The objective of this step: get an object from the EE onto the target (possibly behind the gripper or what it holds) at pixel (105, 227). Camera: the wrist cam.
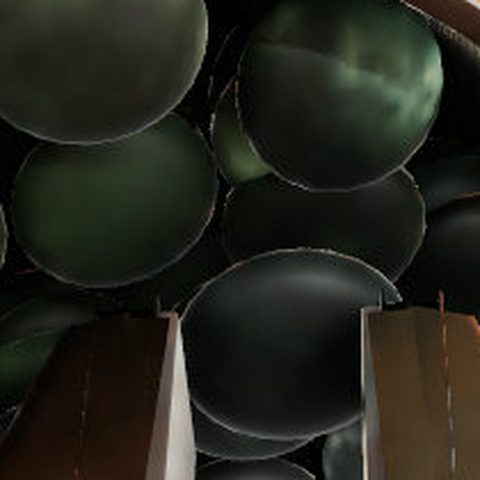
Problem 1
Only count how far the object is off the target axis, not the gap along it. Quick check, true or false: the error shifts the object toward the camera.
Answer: False

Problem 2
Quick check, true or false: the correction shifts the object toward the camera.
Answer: True

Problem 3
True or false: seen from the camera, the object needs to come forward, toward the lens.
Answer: True

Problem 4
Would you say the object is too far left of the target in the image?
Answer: No

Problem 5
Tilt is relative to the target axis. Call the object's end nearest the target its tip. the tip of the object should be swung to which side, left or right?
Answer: left

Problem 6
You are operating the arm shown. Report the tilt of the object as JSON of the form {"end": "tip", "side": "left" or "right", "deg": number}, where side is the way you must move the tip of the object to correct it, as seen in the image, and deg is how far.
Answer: {"end": "tip", "side": "left", "deg": 5.9}
